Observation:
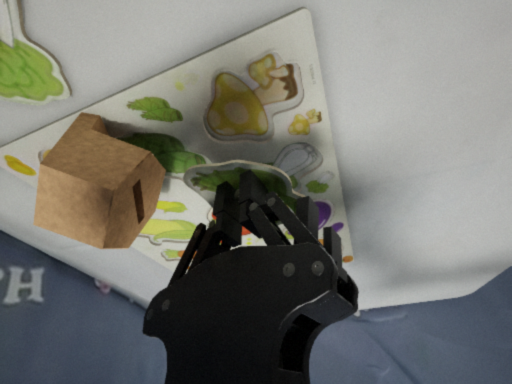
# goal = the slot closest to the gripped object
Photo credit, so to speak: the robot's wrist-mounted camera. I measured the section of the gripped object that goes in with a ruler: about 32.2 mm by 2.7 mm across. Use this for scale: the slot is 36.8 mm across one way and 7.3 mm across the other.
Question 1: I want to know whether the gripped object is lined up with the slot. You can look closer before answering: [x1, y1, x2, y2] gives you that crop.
[120, 20, 390, 290]
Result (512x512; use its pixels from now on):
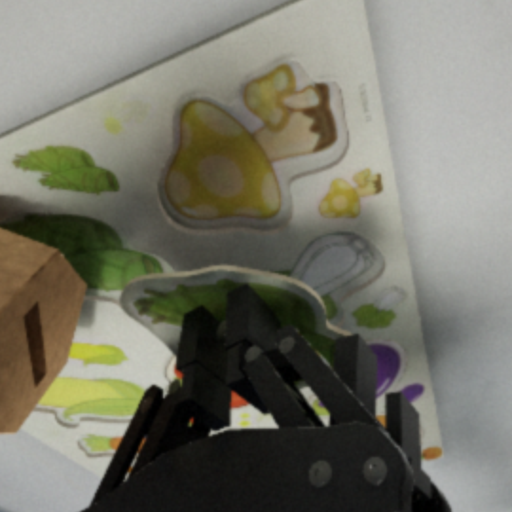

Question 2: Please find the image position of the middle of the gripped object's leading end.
(121, 294)

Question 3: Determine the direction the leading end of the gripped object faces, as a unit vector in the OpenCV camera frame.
[-0.95, -0.30, -0.08]

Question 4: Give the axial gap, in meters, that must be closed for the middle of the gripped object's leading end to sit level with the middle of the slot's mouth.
0.0195 m

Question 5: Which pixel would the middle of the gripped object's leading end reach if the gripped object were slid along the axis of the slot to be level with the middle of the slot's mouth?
(61, 272)

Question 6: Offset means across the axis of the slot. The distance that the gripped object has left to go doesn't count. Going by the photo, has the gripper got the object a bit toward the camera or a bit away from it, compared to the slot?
A bit toward the camera, 5.1 mm.

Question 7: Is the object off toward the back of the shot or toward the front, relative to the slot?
Toward the front

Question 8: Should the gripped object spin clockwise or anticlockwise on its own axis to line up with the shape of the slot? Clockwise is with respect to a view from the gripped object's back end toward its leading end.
anticlockwise

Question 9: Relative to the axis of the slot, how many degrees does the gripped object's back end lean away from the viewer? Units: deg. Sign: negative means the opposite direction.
3

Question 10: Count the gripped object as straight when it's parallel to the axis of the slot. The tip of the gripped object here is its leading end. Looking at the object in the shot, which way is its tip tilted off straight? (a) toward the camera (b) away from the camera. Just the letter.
a

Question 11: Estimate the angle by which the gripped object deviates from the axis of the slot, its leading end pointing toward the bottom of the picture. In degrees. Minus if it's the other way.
3

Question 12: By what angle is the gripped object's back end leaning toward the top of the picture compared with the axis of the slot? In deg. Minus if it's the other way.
3
